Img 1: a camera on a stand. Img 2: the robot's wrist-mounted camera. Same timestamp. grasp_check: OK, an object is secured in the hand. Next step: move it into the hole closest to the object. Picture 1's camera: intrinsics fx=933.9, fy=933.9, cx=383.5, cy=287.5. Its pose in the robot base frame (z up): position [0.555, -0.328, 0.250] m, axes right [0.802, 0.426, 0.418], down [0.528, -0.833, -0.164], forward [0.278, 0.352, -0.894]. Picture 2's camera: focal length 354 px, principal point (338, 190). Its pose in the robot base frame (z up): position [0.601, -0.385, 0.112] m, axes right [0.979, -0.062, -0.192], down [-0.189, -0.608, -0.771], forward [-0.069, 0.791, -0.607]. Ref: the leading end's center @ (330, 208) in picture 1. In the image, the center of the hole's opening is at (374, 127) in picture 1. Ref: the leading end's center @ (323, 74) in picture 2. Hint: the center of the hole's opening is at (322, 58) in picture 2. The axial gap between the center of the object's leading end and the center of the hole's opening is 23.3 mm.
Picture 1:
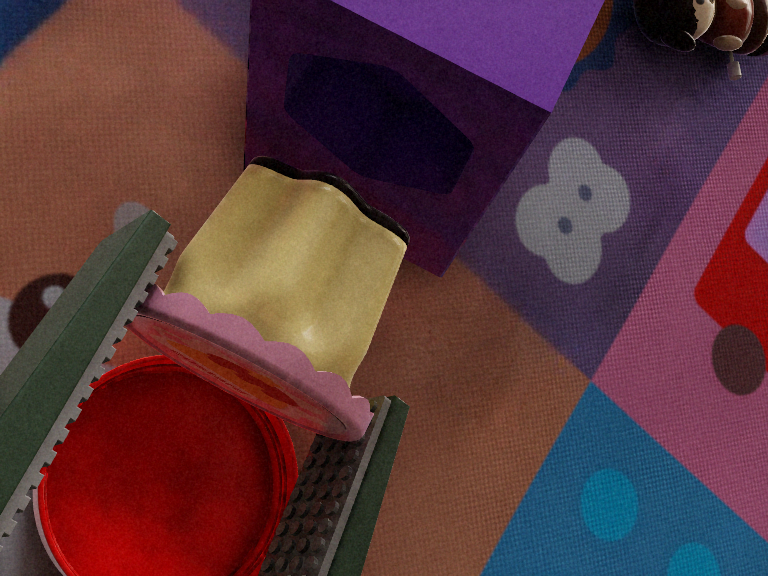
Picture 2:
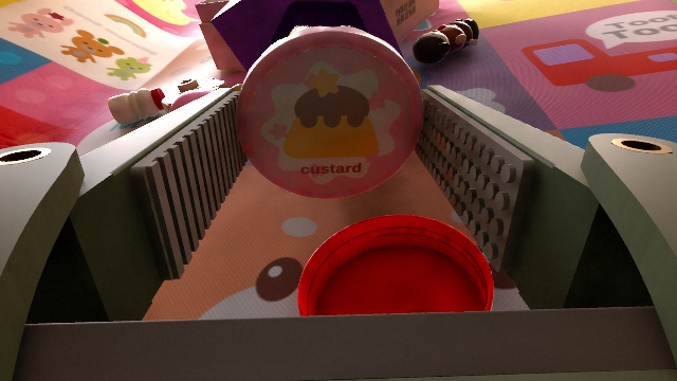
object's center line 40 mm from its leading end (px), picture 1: (243, 367)
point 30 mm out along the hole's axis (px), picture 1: (315, 233)
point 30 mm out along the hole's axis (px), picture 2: (324, 82)
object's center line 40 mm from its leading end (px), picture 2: (331, 126)
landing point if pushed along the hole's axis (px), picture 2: (322, 56)
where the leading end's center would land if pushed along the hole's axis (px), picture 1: (376, 127)
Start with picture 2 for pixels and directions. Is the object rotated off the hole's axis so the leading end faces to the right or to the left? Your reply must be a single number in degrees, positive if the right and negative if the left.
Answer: -1
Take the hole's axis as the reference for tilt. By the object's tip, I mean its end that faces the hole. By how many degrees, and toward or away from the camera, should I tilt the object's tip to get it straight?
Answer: 3 degrees, away from the camera.
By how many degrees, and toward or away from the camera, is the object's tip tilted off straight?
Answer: 3 degrees, toward the camera.
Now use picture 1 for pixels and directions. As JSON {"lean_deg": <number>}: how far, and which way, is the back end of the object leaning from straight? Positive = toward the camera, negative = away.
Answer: {"lean_deg": -4}
